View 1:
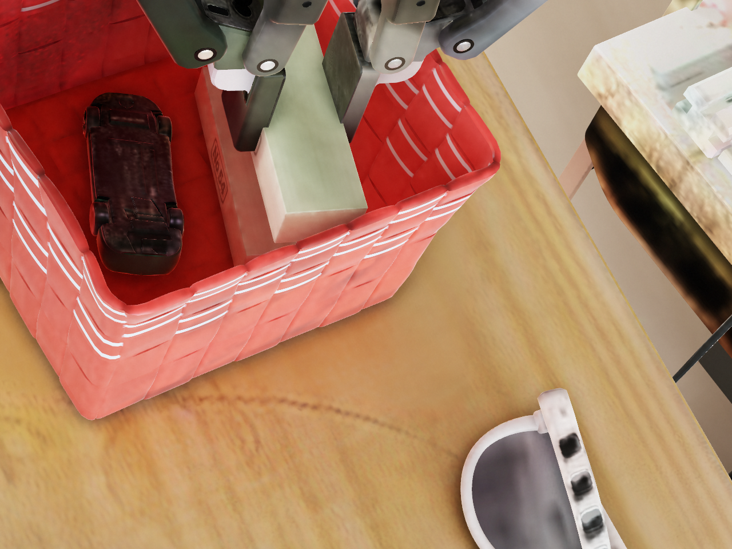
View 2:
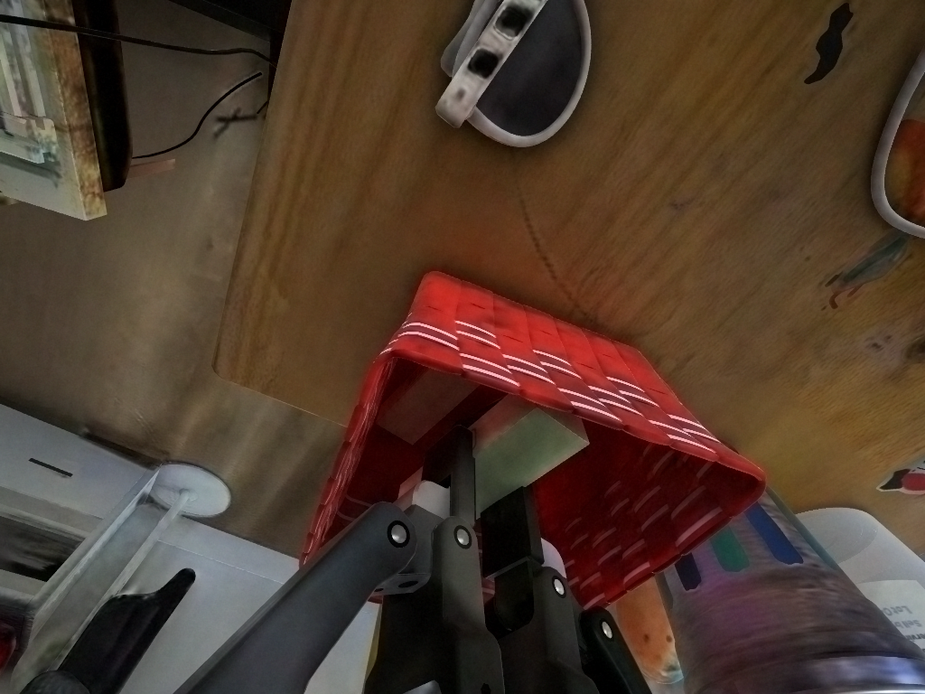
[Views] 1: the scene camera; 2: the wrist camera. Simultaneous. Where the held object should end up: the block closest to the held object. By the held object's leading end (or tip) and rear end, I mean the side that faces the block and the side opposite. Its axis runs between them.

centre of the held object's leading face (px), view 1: (285, 132)
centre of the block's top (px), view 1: (260, 156)
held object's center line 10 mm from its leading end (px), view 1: (292, 111)
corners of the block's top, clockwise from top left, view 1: (200, 65), (274, 63), (323, 251), (245, 256)
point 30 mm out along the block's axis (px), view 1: (281, 100)
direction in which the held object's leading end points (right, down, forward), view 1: [-0.26, 0.52, 0.81]
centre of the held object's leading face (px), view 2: (481, 450)
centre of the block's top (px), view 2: (435, 395)
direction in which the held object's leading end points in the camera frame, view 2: [0.03, -0.55, 0.84]
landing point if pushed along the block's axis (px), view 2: (480, 375)
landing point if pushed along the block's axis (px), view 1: (250, 221)

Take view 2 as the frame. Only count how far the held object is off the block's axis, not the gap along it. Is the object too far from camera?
No

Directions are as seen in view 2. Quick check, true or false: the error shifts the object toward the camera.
True

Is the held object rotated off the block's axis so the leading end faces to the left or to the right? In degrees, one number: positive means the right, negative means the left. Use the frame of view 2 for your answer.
0

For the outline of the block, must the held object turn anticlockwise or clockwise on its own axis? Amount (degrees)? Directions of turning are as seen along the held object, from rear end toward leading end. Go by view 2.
1° clockwise

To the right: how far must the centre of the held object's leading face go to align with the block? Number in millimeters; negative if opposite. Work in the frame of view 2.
-22

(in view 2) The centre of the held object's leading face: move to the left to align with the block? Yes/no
yes
